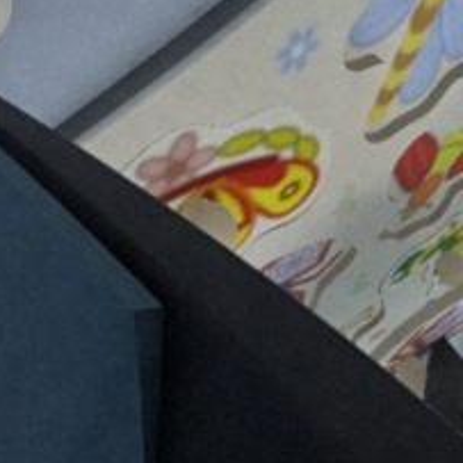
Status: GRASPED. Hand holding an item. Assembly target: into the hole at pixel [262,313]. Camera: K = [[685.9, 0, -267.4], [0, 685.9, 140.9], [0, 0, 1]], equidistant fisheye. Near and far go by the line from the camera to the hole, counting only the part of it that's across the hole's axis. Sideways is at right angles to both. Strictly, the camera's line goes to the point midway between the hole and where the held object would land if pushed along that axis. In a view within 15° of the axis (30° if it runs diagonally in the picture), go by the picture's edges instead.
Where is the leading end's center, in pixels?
x=397, y=355
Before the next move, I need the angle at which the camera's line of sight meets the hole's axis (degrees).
70°
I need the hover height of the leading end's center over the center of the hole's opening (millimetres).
35.3 mm
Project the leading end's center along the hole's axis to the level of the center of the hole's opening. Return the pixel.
x=341, y=252
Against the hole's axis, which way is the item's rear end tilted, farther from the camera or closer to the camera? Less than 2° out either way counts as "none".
none
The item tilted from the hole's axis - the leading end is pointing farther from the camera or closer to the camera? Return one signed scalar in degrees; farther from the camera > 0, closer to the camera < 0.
0
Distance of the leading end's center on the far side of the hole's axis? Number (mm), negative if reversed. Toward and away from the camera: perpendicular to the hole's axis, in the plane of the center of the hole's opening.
-3.3
